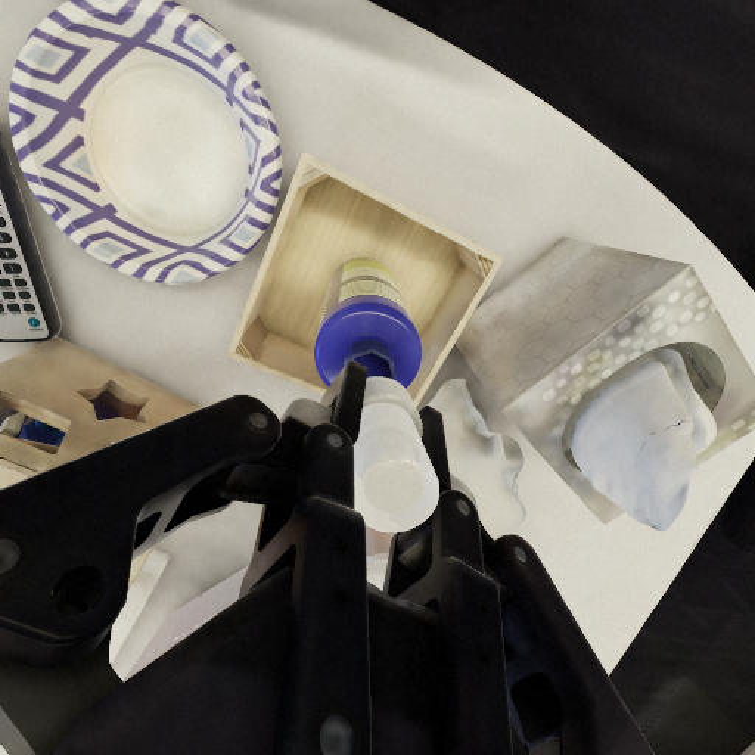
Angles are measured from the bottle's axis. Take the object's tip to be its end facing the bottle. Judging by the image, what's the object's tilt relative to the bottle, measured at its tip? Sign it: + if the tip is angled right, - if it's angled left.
-3.4°

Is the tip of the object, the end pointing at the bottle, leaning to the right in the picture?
No

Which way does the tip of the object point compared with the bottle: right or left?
Left

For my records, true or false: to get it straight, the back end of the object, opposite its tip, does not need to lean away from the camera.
False

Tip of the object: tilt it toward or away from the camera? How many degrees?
Toward, 5.5°

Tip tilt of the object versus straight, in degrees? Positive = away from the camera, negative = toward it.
+5.5°
